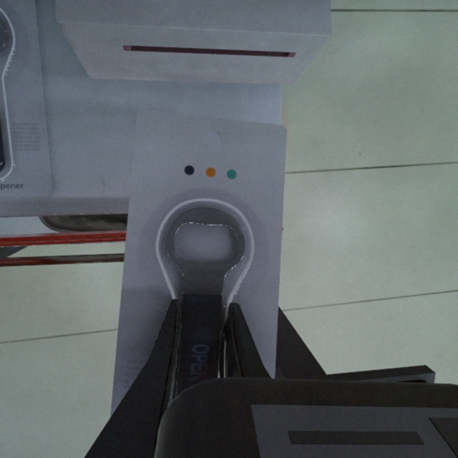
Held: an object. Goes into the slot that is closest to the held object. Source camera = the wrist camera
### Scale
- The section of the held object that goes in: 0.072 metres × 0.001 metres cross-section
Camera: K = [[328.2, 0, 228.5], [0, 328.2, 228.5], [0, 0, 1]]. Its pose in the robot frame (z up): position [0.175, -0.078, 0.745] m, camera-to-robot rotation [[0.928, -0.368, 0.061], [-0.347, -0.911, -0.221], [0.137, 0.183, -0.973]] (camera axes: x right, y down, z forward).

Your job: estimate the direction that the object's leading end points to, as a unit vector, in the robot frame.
[0.43, 0.87, -0.26]
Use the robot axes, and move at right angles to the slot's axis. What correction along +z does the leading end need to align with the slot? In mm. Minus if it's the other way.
2
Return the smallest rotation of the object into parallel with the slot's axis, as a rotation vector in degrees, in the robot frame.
[4, 0, 6]
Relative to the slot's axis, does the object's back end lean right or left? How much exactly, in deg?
6° left
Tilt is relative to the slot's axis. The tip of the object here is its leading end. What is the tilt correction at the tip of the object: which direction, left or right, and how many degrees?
Left, 6°
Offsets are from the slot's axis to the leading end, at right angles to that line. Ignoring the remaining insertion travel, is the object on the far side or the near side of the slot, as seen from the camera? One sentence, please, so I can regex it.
It is on the far side.
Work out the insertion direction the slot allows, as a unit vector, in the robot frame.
[0.34, 0.92, -0.20]
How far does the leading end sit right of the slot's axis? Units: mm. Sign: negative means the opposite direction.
0
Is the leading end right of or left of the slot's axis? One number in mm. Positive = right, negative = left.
0
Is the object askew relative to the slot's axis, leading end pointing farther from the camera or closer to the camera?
farther
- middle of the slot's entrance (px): (212, 51)
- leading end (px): (214, 117)
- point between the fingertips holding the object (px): (202, 311)
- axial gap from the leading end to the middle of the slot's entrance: 31 mm
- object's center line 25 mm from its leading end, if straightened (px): (216, 169)
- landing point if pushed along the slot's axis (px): (212, 54)
